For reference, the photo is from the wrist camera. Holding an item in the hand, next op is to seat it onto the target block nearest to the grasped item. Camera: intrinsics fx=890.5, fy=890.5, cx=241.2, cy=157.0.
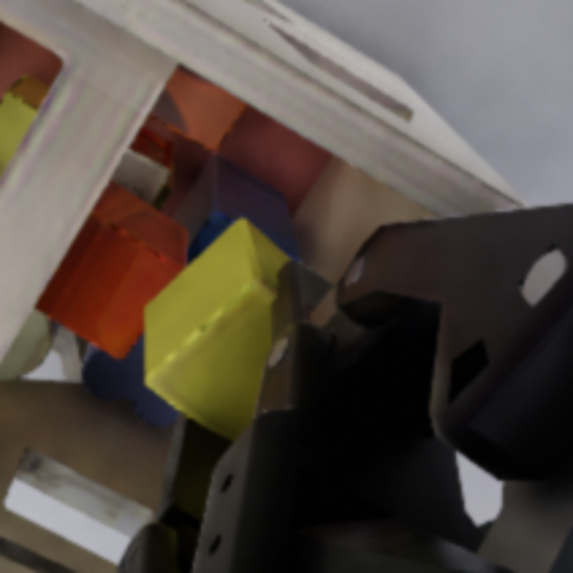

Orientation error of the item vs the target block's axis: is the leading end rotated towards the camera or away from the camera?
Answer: Towards
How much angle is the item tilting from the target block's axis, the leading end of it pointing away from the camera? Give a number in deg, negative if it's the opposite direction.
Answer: -3.9
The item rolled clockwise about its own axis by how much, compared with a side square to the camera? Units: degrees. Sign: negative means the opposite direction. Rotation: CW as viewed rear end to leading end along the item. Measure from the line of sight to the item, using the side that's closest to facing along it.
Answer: -33.5
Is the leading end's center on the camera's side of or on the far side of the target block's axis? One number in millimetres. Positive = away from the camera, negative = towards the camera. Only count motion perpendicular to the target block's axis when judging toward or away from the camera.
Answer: -16.5
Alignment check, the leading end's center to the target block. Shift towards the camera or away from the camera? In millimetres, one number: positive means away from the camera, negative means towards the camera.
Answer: 16.5
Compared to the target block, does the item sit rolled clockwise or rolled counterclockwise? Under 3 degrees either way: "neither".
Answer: Clockwise
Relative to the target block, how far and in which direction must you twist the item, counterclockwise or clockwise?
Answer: Twist it 13.0° counterclockwise.
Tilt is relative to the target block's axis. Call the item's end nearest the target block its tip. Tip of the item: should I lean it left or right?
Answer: Right.
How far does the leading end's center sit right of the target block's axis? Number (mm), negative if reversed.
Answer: 1.9
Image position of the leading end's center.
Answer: (240, 303)
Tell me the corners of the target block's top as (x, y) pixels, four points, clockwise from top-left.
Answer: (214, 209), (305, 263), (247, 346), (157, 295)
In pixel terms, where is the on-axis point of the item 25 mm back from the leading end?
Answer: (254, 368)
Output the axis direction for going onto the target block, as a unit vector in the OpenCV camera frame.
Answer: [-0.03, -0.28, 0.96]
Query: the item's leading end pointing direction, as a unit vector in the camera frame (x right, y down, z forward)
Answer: [-0.11, -0.34, 0.93]
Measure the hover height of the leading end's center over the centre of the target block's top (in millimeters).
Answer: 49.7 mm
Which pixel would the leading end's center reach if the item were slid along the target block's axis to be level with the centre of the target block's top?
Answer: (235, 223)
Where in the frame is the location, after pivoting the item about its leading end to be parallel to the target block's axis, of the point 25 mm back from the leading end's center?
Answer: (244, 361)
